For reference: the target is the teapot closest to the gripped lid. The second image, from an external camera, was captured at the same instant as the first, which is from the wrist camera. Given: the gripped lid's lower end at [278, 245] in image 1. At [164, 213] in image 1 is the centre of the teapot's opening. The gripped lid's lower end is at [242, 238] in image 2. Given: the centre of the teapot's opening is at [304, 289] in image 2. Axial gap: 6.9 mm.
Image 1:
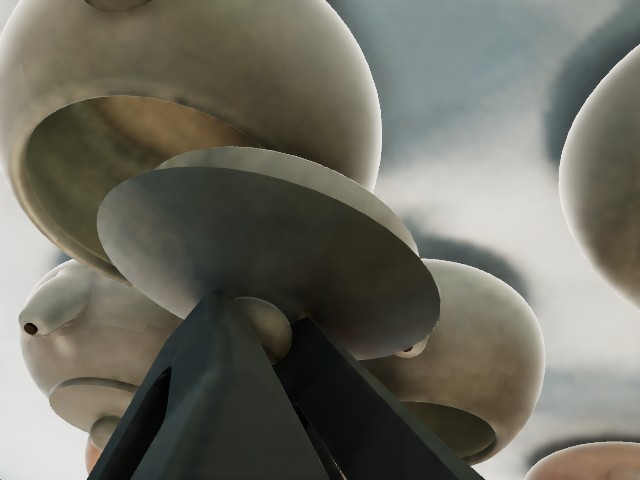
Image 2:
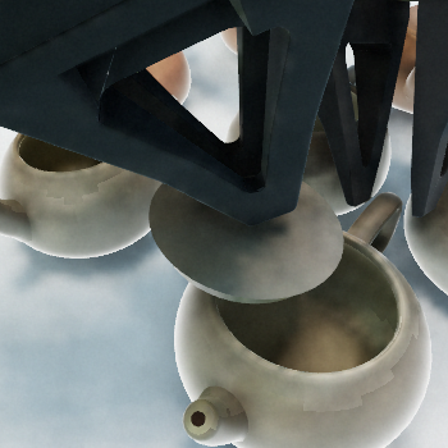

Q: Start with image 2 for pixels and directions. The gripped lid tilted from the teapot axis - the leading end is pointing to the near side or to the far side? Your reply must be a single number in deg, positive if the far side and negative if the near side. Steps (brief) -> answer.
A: Leading end at [242, 238]
10 mm back along its center line: [248, 215]
If it were straight, that would be at [242, 215]
The difference has a component of 1.0 px to the far side
At about 2.38 px/mm, that's 1.0 / 2.38 = 0.4 mm
Its tail end leans asin(0.4 / 10) = 2° that way, so its leading end points to the near side
Final answer: -2

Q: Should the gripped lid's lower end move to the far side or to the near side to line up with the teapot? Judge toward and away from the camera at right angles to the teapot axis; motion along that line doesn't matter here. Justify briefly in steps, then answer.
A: Image 2: leading end at [242, 238], teapot at [304, 289]
Image 1: leading end at [278, 245], teapot at [164, 213]
Let g be the gap along the axis, d the offset away from image 2's camera, and s the offset to the right in image 2
s ≈ -20.0 mm
In image 2 it looks 12.0 mm out along the axis: 0.61 g + 0.79 d + 0.09 s = 12.0
In image 1 it looks 20.1 mm across the axis (right is positive): 0.88 d - 0.47 s = 20.1
Solving: g = 6.9 mm, d = 12.2 mm
Final answer: near side

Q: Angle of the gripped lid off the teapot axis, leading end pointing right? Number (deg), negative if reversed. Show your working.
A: Leading end at [242, 238]
10 mm back along its center line: [248, 215]
If it were straight, that would be at [242, 215]
The difference has a component of 5.6 px right
At about 3.38 px/mm, that's 5.6 / 3.38 = 1.7 mm
Its tail end leans asin(1.7 / 10) = 10° that way, so its leading end points left
Final answer: -10
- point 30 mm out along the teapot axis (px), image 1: [106, 350]
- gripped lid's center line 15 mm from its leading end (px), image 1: [254, 320]
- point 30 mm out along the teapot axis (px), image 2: [316, 218]
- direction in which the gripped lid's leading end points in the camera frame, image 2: [-0.12, 0.72, 0.69]
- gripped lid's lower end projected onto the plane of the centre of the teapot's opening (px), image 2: [241, 253]
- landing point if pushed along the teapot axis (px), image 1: [284, 217]

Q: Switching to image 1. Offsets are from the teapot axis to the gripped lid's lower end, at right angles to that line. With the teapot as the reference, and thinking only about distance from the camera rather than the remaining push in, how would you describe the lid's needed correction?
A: Further from the camera

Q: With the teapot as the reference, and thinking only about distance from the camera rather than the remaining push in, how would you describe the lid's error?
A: Closer to the camera than the target
